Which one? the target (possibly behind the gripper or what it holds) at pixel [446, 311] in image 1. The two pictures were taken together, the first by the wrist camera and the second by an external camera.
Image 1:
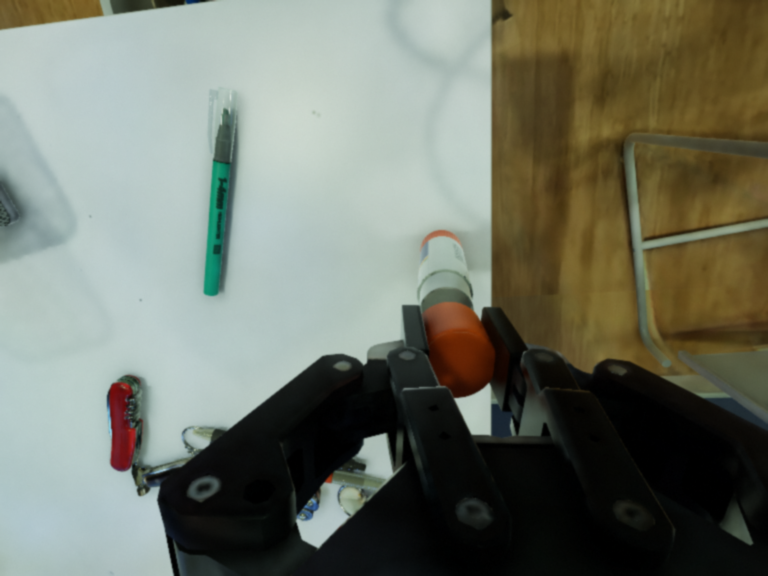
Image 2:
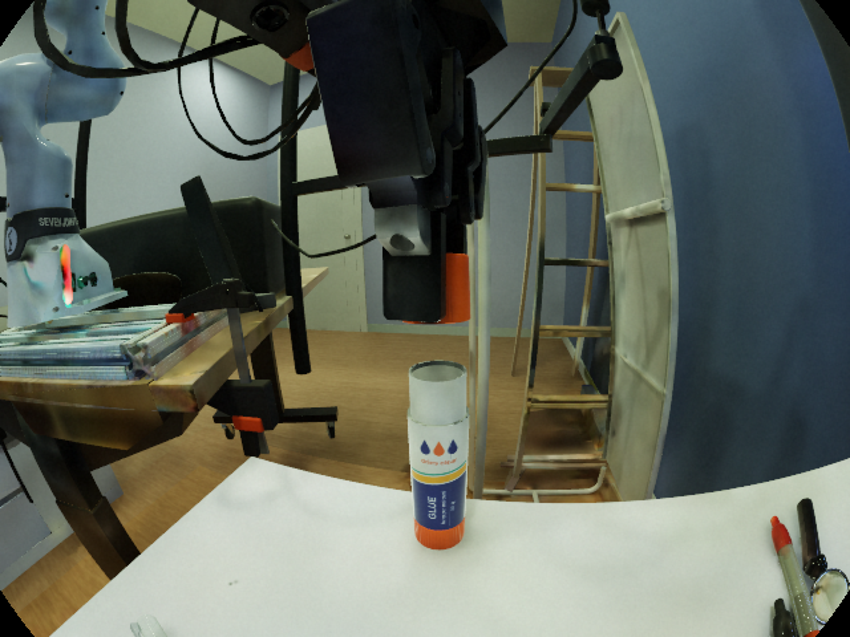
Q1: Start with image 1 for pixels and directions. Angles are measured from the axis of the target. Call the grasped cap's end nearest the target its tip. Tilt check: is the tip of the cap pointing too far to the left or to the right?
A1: left
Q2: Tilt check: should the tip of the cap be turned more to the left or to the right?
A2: right
